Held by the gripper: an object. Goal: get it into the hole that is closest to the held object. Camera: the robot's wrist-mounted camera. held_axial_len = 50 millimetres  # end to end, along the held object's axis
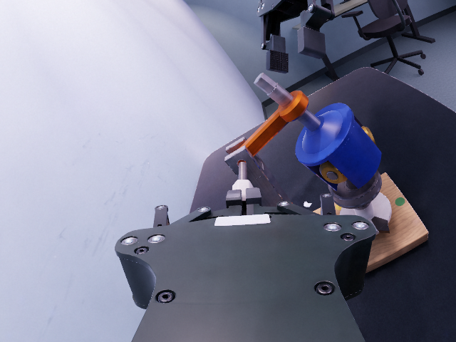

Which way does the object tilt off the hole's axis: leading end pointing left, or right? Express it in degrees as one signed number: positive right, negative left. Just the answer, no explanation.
0
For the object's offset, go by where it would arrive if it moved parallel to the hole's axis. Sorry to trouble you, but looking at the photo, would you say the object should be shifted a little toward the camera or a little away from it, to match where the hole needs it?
away
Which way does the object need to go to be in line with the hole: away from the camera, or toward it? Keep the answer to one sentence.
It needs to go away from the camera.
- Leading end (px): (242, 164)
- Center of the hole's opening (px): (241, 163)
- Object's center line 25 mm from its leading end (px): (242, 183)
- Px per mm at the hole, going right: 1.2
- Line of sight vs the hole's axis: 32°
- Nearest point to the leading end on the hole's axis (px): (241, 167)
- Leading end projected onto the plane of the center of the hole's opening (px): (242, 160)
